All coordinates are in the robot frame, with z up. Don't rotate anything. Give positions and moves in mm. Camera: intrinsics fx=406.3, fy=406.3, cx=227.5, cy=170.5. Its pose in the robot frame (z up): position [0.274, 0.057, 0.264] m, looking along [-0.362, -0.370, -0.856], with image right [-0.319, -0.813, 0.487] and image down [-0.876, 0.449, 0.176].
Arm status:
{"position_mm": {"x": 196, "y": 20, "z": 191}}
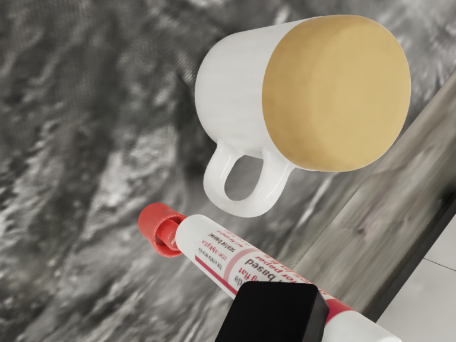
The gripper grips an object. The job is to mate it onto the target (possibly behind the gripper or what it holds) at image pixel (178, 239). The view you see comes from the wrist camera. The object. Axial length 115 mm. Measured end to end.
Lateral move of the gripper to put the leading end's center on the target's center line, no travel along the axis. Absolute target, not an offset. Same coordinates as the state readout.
{"x": 196, "y": 26, "z": 191}
